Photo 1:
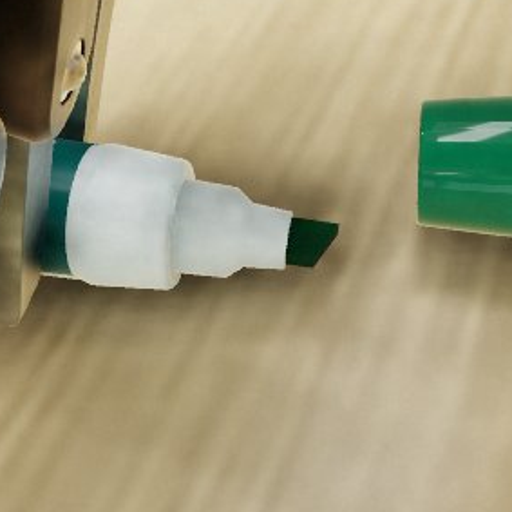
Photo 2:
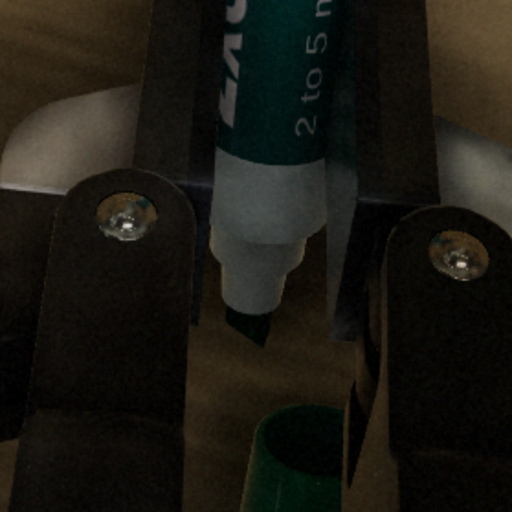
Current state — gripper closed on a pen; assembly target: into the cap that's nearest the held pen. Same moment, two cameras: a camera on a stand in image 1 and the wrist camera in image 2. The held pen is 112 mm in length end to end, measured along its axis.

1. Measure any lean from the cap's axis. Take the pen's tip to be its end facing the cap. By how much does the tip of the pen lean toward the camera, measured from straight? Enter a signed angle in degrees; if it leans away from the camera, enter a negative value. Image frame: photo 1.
-5.6°
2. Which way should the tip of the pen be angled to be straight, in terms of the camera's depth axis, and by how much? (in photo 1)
Toward the camera, 5.6°
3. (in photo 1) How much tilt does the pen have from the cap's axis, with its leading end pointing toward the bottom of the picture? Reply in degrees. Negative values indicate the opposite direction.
+6.2
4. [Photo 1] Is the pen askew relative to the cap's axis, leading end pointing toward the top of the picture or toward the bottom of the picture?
down
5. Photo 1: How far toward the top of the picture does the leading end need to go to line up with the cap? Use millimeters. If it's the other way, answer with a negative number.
+10.0
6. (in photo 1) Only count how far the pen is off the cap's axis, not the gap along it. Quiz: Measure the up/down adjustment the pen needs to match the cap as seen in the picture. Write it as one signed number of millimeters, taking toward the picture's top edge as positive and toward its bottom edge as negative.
+10.0 mm
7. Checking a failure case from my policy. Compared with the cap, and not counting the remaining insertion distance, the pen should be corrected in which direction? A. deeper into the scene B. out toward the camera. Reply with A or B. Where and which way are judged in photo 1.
A
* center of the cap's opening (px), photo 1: (418, 163)
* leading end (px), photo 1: (337, 240)
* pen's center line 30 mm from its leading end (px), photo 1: (93, 205)
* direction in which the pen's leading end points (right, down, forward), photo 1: [0.99, 0.14, 0.09]
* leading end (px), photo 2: (254, 336)
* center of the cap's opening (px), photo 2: (319, 440)
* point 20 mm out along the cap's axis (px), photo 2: (334, 290)
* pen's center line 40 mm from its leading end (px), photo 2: (289, 50)
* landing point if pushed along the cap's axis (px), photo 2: (248, 408)
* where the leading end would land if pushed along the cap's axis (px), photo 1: (415, 243)
